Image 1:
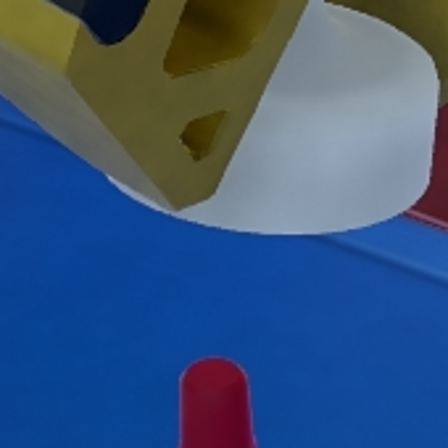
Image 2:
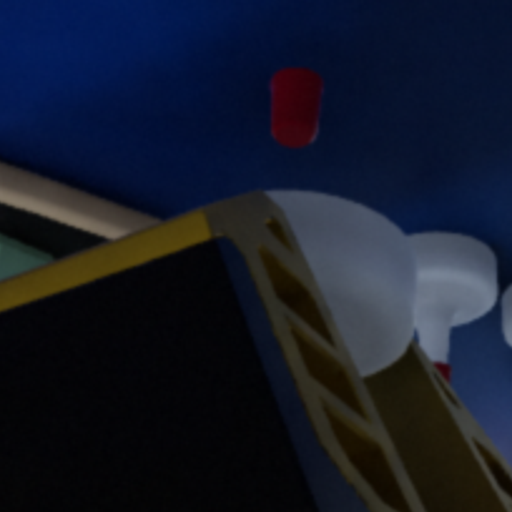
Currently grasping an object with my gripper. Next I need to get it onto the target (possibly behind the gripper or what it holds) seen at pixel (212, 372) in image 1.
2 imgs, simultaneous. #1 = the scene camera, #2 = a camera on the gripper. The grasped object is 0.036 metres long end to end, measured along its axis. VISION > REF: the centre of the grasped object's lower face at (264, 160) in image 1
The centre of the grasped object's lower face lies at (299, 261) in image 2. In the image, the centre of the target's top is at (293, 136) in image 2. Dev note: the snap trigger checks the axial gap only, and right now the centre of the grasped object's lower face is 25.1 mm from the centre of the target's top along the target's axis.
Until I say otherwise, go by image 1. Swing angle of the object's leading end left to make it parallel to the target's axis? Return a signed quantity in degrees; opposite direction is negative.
-5
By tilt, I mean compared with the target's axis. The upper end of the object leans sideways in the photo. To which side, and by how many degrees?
Right, 5°
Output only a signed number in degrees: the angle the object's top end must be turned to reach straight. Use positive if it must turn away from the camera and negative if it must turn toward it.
-4
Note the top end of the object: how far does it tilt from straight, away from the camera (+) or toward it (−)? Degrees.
4°
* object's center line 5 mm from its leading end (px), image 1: (267, 111)
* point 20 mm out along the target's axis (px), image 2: (286, 249)
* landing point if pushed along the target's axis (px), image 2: (307, 114)
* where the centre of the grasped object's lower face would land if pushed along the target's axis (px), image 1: (271, 375)
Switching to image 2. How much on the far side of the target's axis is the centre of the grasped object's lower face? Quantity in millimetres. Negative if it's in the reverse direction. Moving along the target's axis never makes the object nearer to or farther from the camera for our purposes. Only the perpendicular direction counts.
-5.9
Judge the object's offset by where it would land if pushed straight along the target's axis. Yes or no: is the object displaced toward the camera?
Yes
